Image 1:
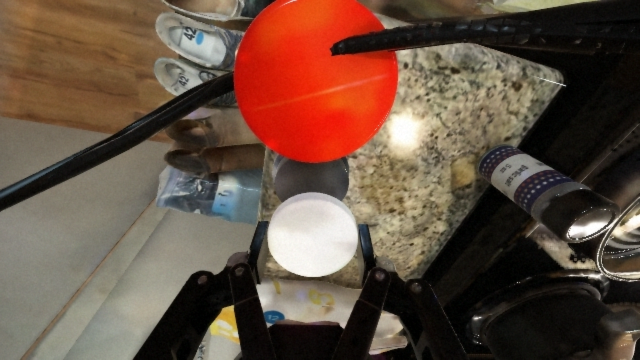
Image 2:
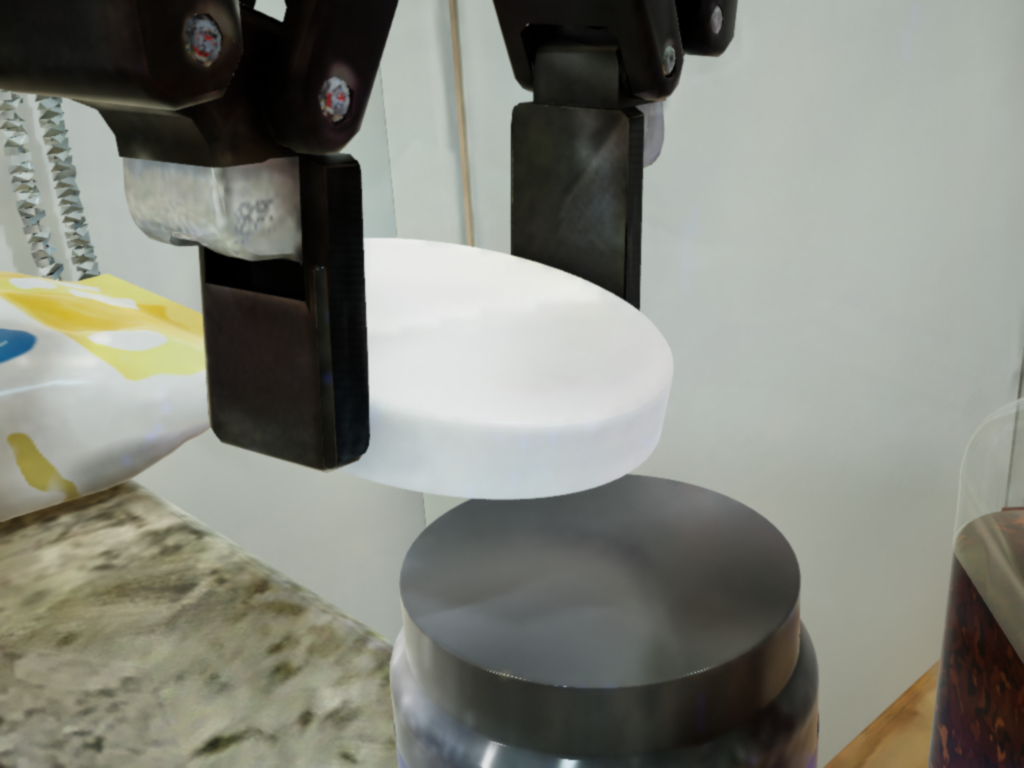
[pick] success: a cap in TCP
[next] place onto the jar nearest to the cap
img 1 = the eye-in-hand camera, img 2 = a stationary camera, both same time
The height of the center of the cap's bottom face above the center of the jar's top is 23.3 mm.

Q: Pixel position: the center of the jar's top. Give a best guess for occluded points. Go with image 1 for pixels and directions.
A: [312, 186]
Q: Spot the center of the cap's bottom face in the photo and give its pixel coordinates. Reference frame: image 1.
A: [313, 232]
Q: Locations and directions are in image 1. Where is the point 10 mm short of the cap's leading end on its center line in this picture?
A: [312, 240]
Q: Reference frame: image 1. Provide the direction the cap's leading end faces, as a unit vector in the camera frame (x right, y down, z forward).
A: [0.01, -0.37, 0.93]
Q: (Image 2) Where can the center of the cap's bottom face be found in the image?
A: [446, 384]
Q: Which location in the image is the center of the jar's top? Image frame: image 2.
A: [596, 562]
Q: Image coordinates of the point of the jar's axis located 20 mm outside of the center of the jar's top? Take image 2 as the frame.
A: [592, 439]
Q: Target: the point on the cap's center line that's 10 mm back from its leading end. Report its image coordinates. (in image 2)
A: [455, 323]
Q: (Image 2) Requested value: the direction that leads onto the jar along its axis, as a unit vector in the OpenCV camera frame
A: [0.06, 0.92, 0.40]
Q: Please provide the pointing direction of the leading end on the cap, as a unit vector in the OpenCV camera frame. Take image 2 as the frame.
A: [-0.17, 0.89, 0.42]
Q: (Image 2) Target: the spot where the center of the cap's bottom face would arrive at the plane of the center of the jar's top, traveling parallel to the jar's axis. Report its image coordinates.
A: [457, 519]
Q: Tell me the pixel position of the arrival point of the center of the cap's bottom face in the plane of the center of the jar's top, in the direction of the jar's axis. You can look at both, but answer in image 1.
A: [311, 211]
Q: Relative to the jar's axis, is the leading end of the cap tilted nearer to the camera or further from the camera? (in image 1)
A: further
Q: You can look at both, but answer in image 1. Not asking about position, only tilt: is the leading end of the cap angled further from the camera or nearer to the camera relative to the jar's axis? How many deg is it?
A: further, 12.1 degrees
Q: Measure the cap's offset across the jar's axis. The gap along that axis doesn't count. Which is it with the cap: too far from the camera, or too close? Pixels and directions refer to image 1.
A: Too far from the camera, 25.6 mm.
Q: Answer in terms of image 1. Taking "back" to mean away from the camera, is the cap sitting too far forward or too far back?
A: too far back
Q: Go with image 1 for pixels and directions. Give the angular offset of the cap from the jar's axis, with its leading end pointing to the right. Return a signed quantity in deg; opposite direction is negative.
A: 4.8
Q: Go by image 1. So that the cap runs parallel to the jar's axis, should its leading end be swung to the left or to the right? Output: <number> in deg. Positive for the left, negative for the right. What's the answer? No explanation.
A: 4.8
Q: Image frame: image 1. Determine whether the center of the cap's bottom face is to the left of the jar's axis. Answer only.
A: yes
